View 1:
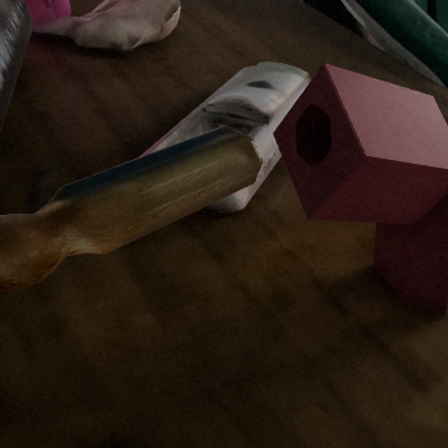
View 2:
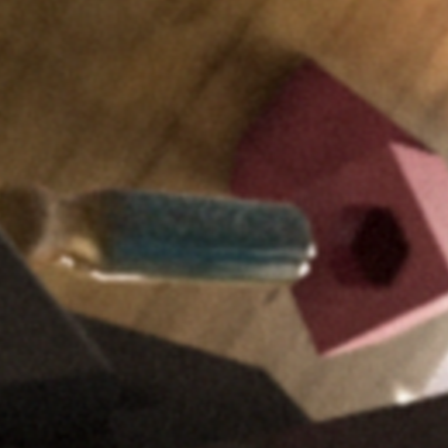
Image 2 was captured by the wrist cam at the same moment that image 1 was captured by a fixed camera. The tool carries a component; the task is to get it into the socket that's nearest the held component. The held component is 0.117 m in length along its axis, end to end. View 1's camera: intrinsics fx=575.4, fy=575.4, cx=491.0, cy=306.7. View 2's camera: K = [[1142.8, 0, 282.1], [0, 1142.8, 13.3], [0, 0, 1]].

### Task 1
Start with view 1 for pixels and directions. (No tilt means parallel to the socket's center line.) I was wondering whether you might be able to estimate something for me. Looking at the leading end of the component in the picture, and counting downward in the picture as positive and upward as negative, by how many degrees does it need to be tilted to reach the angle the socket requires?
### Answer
+27°
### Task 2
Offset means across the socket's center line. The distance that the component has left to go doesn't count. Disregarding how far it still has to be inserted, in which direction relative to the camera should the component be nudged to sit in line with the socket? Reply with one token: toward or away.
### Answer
away
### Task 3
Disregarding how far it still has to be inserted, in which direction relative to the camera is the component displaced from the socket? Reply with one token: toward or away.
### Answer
toward
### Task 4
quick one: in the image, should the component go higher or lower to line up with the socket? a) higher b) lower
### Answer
a
